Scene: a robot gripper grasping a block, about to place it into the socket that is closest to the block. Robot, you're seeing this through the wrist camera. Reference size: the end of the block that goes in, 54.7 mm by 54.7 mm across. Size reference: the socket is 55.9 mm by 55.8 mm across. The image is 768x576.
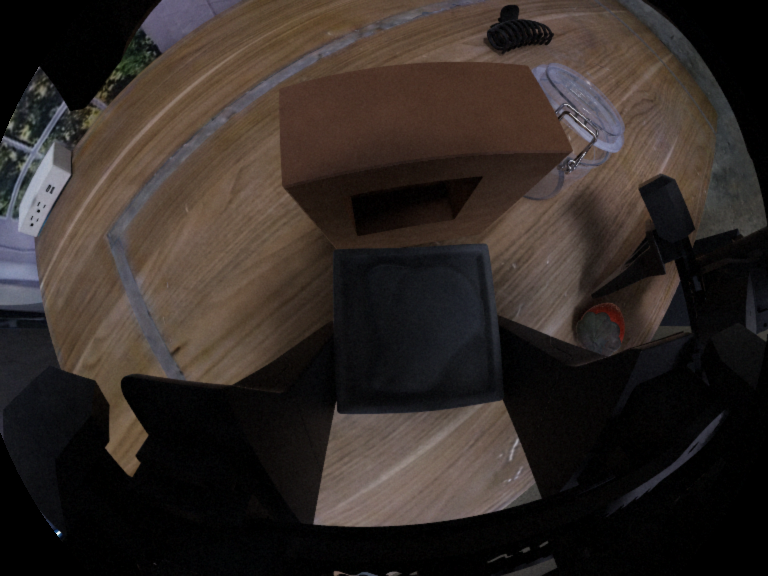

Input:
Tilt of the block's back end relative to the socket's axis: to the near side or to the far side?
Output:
Near side
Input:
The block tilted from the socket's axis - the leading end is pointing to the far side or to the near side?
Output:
Far side
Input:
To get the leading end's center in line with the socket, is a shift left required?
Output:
No
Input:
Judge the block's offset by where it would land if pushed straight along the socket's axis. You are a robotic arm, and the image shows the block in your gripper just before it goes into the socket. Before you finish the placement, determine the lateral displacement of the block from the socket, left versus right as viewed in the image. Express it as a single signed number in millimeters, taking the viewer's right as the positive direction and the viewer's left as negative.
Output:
-6 mm
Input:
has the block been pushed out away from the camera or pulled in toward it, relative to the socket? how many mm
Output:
pulled in toward the camera, 5 mm
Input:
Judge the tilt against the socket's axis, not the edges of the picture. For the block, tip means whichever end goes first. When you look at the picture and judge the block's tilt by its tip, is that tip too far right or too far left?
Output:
The tip is too far right.
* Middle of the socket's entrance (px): (410, 210)
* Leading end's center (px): (407, 268)
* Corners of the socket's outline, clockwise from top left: (340, 197), (483, 176), (454, 219), (357, 236)
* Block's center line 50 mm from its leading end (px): (414, 386)
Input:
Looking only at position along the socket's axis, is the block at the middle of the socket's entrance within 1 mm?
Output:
No
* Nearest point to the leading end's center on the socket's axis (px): (422, 266)
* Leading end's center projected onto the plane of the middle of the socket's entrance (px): (395, 209)
